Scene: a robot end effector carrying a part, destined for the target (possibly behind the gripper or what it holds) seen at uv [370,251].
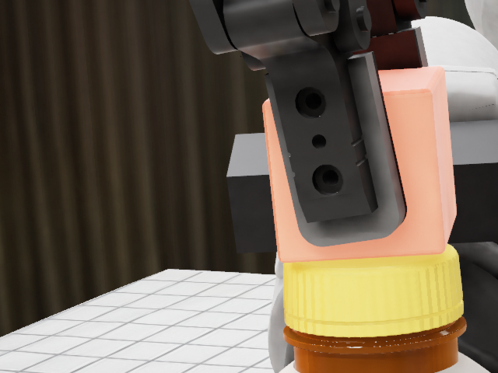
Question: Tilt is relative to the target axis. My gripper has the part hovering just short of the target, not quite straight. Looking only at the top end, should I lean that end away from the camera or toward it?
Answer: Away from the camera.

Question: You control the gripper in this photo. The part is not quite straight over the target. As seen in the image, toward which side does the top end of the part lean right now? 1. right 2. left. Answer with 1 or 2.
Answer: 2

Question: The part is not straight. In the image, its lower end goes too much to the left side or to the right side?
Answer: right

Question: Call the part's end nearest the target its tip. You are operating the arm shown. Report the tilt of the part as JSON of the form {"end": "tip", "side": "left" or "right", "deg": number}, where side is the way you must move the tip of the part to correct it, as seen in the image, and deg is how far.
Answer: {"end": "tip", "side": "left", "deg": 2}
